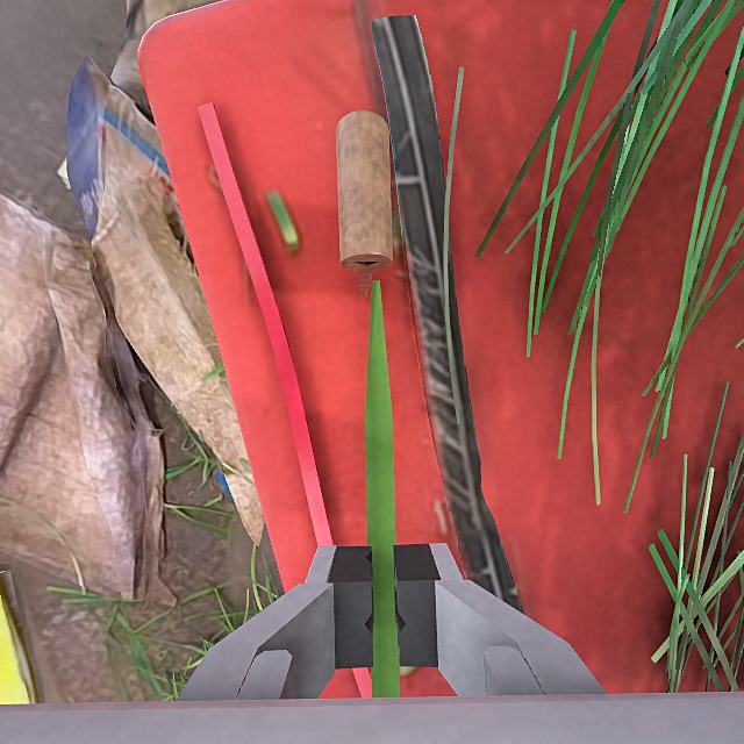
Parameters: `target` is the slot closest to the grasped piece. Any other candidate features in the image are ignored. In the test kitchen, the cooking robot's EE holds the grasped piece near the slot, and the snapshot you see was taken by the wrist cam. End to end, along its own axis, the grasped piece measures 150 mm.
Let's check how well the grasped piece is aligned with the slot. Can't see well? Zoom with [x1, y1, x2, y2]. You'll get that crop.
[300, 240, 470, 410]
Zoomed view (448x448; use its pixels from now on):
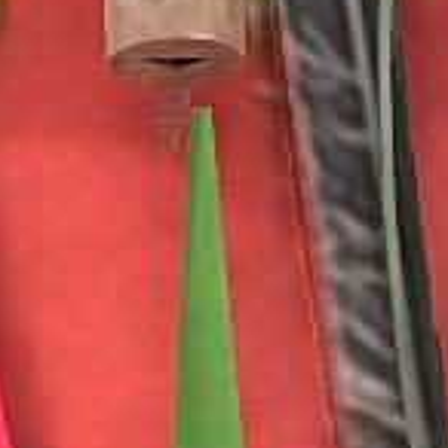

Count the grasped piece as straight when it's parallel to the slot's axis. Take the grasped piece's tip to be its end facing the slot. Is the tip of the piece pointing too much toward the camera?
No

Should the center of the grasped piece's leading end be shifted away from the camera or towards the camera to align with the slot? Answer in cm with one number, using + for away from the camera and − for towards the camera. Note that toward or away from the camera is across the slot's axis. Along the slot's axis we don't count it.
+0.40

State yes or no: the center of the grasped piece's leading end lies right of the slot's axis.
yes

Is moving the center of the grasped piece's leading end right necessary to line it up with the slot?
no

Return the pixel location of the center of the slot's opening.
[176, 63]

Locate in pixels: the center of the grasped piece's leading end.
[200, 108]

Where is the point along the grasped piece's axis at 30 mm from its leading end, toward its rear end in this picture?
[207, 391]

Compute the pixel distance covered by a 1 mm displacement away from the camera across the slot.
3.1

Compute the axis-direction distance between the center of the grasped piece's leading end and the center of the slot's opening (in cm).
0.62 cm

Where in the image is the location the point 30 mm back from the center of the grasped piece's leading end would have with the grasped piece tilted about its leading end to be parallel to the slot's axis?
[209, 390]

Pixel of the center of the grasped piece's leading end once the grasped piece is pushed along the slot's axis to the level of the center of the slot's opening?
[198, 49]
